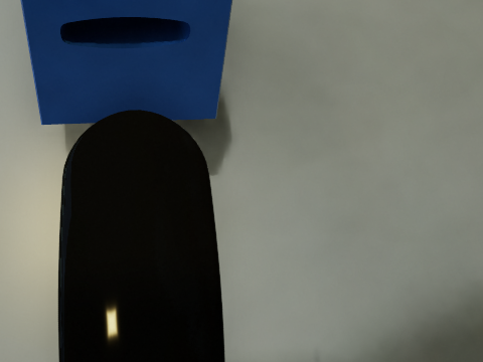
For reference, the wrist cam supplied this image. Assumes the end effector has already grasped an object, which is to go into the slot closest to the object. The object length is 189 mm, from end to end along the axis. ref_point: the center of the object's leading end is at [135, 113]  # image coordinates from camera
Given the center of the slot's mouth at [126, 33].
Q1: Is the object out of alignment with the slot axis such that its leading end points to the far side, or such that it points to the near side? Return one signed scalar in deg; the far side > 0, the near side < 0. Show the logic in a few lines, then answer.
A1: If it were straight, the object would be seen about 39° from end-on
It's seen about 60° from end-on
Its tail end leans 60 - 39 = 21° to the far side, so its leading end points to the near side
Answer: -21
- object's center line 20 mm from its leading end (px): [139, 252]
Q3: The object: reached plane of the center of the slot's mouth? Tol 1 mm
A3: no
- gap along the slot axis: 21.9 mm
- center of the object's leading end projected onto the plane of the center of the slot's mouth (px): [127, 32]
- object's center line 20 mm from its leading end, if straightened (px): [147, 223]
